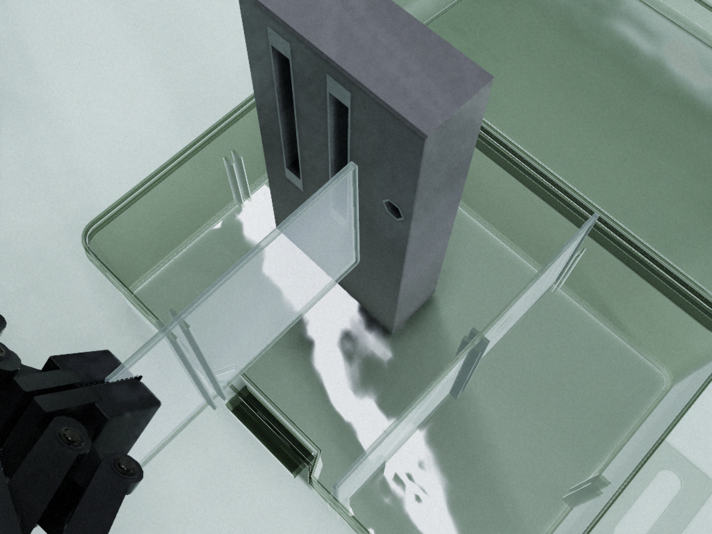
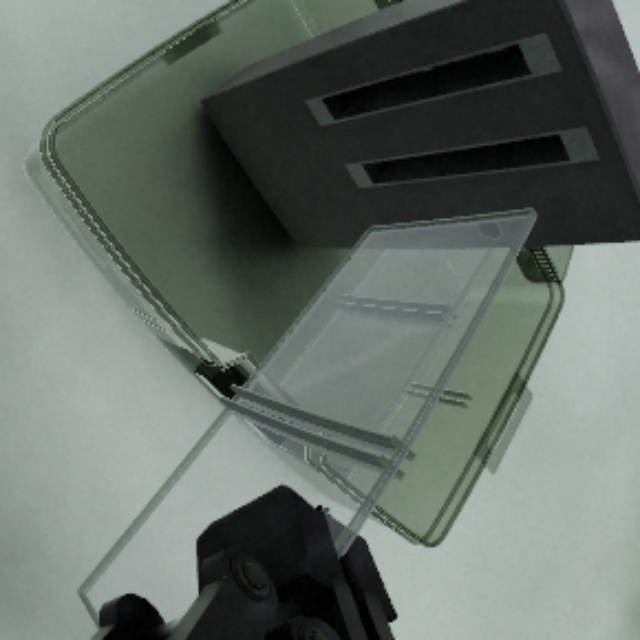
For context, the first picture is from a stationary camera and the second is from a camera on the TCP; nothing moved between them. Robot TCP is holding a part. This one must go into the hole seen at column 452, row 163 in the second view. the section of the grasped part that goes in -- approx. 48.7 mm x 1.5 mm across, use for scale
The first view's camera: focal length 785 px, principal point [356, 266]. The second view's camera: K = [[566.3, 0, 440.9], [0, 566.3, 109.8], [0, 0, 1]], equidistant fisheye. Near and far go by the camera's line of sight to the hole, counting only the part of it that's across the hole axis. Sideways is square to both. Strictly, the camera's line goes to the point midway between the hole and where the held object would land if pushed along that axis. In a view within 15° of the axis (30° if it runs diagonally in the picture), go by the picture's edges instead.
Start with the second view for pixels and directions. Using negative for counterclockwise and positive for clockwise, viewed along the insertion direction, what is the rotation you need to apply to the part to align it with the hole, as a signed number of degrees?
+3°
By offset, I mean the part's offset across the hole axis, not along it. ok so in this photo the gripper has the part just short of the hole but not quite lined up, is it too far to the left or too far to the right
too far to the right
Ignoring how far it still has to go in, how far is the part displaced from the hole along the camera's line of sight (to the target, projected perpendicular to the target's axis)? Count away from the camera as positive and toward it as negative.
+11.6 mm
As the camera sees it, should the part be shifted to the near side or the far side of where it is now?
the near side
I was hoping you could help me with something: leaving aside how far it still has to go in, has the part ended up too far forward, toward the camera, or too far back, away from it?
back
